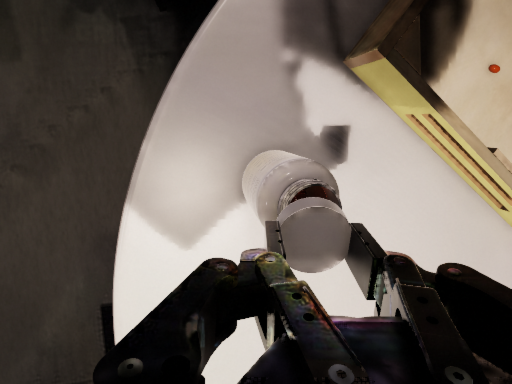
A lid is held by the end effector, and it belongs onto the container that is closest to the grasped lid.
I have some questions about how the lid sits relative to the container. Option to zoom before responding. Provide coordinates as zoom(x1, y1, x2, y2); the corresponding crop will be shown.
zoom(250, 120, 390, 260)
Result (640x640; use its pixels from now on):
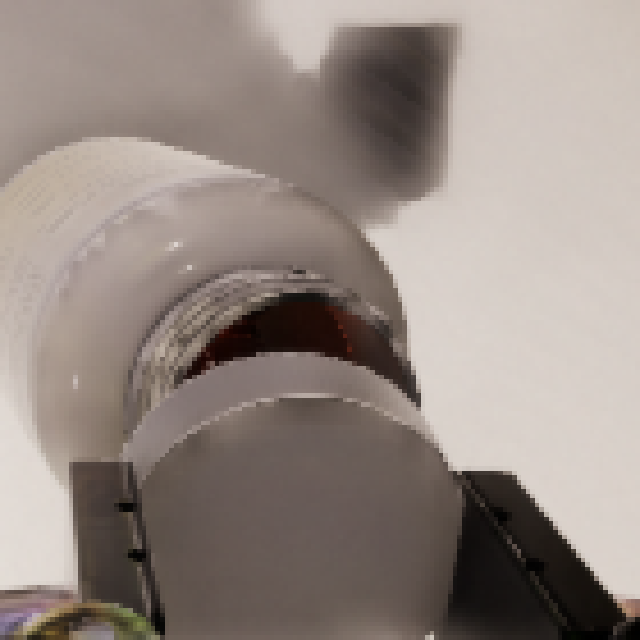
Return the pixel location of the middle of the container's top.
(291, 428)
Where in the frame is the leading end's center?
(277, 506)
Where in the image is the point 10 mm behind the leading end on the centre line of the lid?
(292, 550)
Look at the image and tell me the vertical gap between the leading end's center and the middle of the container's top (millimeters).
10.3
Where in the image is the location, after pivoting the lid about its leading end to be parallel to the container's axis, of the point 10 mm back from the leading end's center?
(309, 535)
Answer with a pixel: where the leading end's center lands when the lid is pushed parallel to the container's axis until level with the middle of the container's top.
(247, 478)
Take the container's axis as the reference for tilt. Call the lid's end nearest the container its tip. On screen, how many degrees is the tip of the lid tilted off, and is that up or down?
9.8°, up
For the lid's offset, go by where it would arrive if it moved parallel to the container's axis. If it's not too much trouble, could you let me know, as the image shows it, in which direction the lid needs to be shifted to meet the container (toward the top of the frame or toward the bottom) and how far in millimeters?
Toward the top of the frame, 6.2 mm
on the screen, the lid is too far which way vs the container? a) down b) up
a
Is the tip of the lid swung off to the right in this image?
Yes.
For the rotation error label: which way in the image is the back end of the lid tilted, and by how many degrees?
Left, 10.5°
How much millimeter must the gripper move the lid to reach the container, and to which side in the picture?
5.5 mm to the right
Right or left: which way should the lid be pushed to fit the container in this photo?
It should be pushed to the right.
